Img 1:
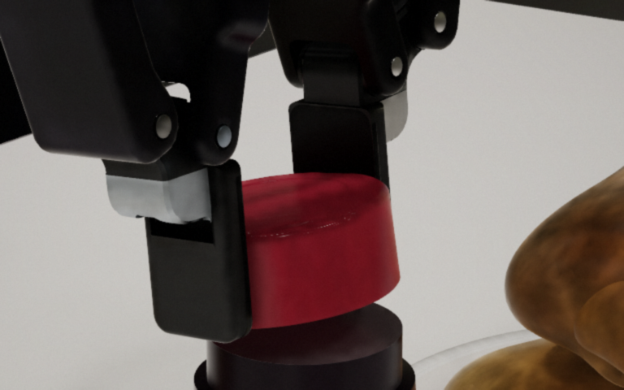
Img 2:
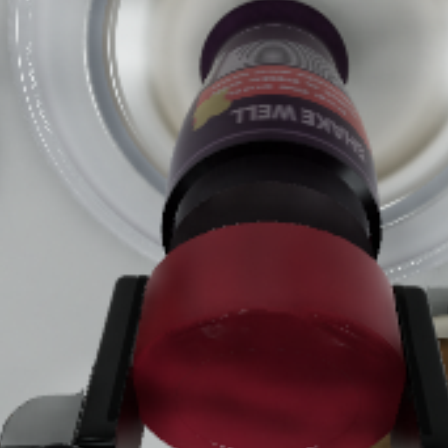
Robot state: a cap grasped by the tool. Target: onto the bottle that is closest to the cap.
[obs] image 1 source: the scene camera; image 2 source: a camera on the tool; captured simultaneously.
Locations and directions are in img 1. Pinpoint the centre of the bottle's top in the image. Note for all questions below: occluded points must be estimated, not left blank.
[304, 326]
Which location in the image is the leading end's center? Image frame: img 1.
[285, 292]
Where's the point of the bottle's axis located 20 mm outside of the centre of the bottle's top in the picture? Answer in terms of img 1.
[303, 238]
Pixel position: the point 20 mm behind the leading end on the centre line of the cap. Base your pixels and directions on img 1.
[272, 202]
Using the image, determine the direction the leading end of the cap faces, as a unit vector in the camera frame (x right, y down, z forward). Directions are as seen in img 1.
[0.13, 0.96, 0.24]
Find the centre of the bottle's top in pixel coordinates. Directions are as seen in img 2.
[270, 270]
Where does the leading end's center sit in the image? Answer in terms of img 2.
[268, 312]
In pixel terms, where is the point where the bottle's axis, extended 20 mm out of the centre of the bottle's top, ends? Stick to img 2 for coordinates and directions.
[269, 341]
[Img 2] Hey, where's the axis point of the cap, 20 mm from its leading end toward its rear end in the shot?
[267, 401]
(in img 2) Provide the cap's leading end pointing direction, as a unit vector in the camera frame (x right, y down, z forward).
[0.03, -0.63, 0.78]
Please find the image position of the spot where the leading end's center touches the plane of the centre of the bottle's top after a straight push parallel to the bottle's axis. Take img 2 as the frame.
[268, 290]
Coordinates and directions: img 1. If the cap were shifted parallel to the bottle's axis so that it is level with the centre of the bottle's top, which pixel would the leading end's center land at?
[285, 321]
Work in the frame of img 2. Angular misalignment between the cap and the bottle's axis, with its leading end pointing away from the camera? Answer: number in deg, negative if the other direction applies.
-9
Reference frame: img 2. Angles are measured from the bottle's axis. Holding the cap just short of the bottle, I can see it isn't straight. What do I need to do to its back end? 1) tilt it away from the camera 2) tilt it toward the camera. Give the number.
2
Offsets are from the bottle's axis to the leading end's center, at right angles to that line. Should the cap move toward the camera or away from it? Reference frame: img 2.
toward
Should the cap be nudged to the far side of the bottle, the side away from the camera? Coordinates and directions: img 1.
No
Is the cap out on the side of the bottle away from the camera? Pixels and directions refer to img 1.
Yes
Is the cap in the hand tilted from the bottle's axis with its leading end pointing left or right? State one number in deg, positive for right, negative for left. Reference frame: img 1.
7
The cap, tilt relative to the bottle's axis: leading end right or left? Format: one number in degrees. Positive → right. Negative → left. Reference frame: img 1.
7
